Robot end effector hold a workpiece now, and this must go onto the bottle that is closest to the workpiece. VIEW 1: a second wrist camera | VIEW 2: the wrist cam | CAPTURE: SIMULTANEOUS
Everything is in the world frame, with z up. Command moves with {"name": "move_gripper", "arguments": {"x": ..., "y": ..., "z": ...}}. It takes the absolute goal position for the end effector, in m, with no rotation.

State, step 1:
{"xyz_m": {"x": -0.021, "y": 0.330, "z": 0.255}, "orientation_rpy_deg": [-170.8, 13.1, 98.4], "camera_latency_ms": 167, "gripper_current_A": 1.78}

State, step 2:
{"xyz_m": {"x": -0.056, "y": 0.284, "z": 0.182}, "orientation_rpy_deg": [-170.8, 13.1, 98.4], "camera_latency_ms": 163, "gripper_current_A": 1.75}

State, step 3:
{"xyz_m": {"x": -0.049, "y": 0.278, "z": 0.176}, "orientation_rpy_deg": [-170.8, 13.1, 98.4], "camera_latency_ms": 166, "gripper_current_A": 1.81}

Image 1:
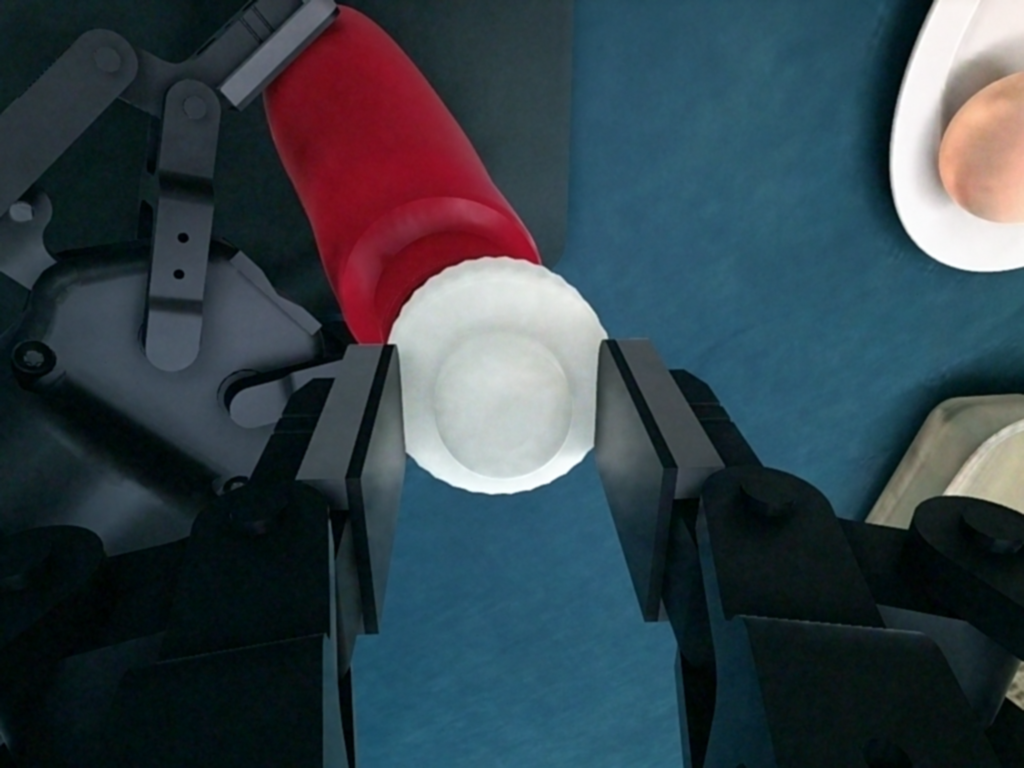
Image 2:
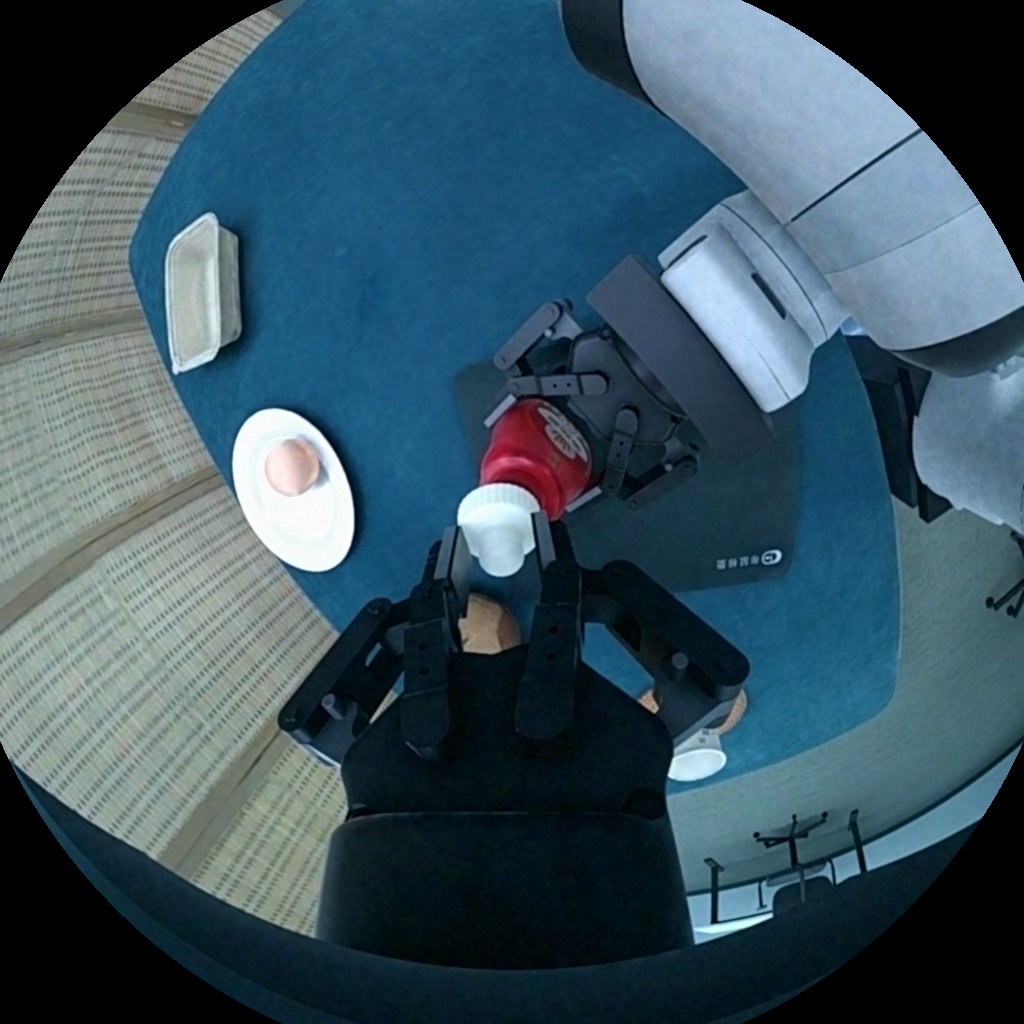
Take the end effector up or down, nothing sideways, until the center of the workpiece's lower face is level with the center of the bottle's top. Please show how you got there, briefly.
Now at {"x": -0.049, "y": 0.278, "z": 0.176}
Move by {"x": 0.000, "y": 0.000, "z": -0.013}
x: -0.049 + 0.000 = -0.049
y: 0.278 + 0.000 = 0.278
z: 0.176 - 0.013 = 0.163
Final answer: {"name": "move_gripper", "arguments": {"x": -0.049, "y": 0.278, "z": 0.163}}
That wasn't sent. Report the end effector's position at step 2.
{"x": -0.056, "y": 0.284, "z": 0.182}
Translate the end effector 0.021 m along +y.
{"name": "move_gripper", "arguments": {"x": -0.049, "y": 0.299, "z": 0.176}}
